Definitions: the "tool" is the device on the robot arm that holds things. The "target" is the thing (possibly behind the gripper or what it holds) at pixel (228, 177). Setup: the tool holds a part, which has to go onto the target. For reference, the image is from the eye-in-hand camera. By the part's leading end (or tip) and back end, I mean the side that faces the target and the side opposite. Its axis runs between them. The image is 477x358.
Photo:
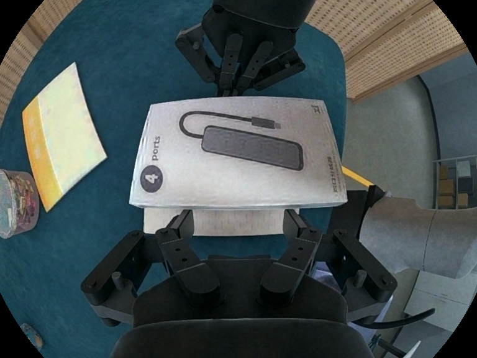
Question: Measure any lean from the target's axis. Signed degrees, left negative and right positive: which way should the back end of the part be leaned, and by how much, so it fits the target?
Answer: +15°

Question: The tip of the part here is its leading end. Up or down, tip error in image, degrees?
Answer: Down 15°

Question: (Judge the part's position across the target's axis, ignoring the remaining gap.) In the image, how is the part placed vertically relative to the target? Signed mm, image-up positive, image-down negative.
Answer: +20 mm
